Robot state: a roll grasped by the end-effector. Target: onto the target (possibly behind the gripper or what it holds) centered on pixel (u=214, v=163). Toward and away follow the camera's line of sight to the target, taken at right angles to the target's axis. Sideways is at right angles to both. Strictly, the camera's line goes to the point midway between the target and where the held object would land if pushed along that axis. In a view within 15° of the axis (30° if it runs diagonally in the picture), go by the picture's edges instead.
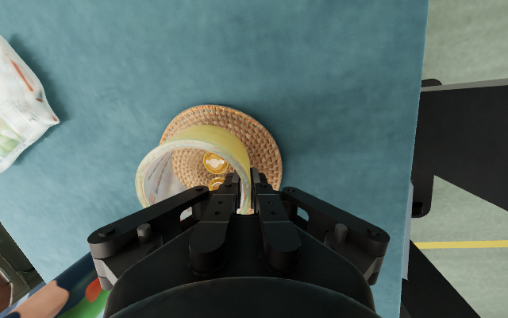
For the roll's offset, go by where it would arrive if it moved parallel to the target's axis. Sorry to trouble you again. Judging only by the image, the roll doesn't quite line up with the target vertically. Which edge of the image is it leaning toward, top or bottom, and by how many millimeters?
Top, 2 mm
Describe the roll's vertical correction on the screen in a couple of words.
Move it down
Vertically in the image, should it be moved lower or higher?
Lower
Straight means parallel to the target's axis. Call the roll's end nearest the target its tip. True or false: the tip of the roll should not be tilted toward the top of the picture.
True
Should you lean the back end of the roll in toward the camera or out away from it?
away
